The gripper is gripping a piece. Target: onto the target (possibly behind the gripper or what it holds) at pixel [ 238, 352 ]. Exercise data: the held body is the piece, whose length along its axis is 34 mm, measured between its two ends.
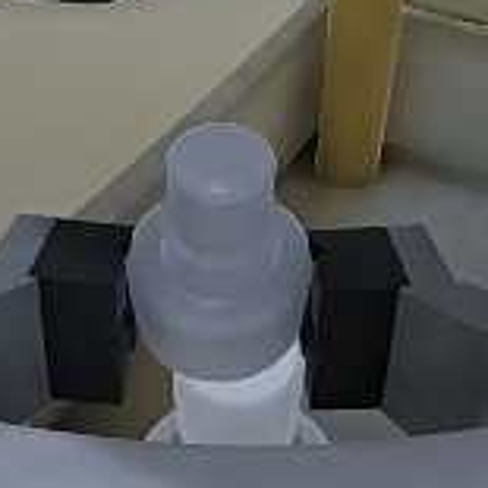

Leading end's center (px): x=218, y=309
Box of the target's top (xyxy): [176, 304, 301, 404]
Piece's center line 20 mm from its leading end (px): x=219, y=232
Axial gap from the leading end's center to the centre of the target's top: 3.8 mm
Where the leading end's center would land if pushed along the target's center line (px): x=219, y=323
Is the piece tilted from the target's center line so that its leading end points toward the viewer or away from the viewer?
Away
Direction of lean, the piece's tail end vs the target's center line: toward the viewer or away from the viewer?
Toward
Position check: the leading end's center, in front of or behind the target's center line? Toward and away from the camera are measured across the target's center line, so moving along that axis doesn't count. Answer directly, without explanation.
Behind
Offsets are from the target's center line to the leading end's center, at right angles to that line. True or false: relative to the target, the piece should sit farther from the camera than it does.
False
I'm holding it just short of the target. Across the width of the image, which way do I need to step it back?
To the right.
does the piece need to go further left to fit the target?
no
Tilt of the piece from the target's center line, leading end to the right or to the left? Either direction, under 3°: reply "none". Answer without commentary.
none
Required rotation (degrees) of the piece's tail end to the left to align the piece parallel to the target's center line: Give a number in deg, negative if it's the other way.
1
